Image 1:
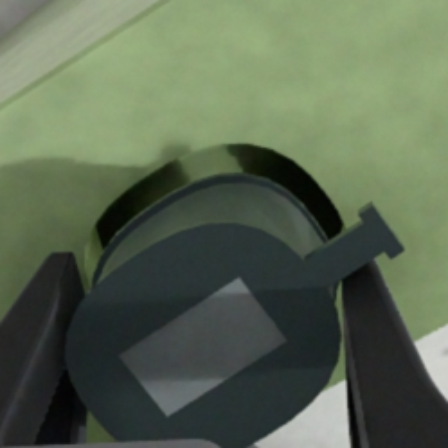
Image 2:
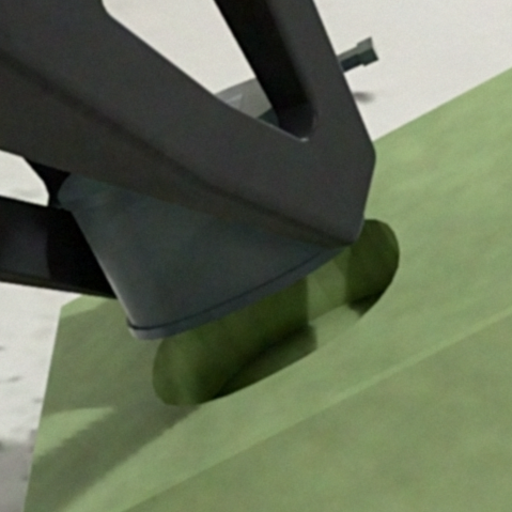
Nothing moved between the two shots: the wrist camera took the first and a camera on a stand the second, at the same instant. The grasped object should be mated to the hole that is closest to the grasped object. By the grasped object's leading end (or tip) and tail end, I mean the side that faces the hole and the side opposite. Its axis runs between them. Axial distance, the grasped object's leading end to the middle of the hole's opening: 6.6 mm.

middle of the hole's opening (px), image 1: [216, 258]
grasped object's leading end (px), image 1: [215, 284]
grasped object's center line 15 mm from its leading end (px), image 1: [206, 329]
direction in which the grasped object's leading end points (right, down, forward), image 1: [0.01, -0.28, 0.96]
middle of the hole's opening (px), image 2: [274, 308]
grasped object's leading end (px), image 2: [248, 270]
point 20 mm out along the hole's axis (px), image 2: [194, 188]
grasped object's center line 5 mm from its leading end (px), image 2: [231, 237]
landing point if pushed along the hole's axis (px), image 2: [274, 309]
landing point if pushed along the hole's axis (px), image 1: [217, 259]
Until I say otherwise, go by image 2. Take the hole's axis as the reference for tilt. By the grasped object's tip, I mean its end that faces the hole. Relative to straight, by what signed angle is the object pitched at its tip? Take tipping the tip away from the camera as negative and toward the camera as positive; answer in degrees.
+7.5°
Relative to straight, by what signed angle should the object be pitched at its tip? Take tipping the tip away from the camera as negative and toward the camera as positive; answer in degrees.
-7.5°
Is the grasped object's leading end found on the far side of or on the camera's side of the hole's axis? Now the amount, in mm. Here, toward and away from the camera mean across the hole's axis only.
0.2 mm to the camera's side
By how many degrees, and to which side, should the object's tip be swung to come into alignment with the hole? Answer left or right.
5.7 degrees, right
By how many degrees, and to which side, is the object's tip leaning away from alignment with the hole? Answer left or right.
5.7 degrees, left
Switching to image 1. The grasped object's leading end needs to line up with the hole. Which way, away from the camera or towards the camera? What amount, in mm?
0.1 mm towards
